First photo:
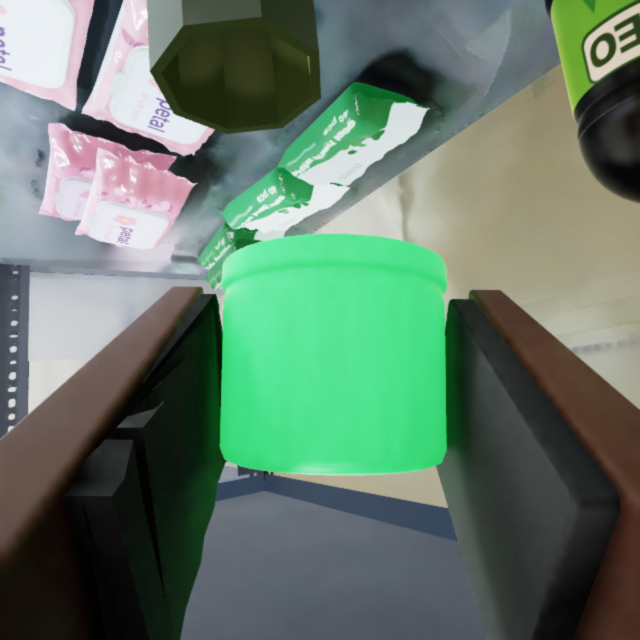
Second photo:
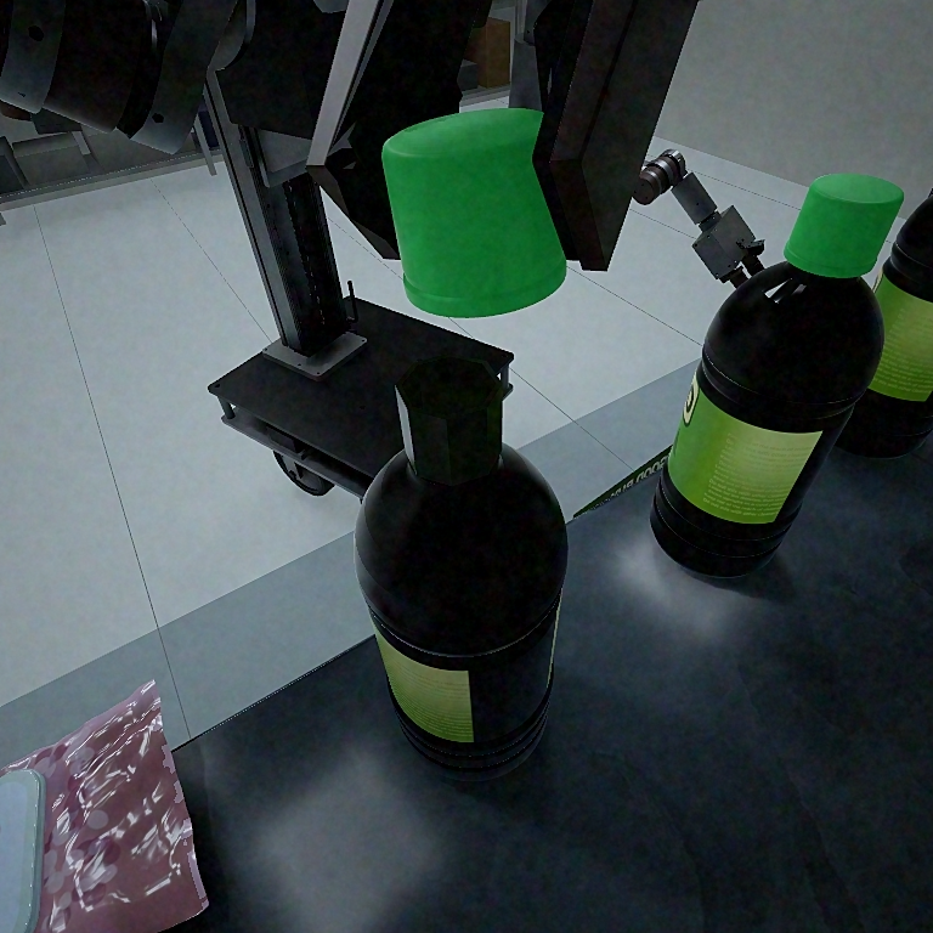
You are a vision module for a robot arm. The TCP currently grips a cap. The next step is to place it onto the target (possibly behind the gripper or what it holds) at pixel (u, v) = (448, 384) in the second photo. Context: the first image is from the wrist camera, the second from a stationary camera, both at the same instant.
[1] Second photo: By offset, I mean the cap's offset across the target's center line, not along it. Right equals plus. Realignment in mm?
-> -8.6 mm
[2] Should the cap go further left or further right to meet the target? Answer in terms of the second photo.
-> left
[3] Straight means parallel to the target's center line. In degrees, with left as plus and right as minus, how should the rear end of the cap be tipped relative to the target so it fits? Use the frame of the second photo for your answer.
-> -5°
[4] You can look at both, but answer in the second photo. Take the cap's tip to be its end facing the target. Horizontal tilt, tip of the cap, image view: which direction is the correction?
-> Left
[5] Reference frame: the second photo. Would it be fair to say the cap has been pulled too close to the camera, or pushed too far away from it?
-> pulled
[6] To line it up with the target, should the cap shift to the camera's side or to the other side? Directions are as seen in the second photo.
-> the other side
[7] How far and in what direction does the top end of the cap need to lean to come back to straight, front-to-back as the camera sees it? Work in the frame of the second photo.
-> 4° toward the camera
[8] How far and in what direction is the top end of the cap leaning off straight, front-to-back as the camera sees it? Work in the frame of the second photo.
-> 4° away from the camera
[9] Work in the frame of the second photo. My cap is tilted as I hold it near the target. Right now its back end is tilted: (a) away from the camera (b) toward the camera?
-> a
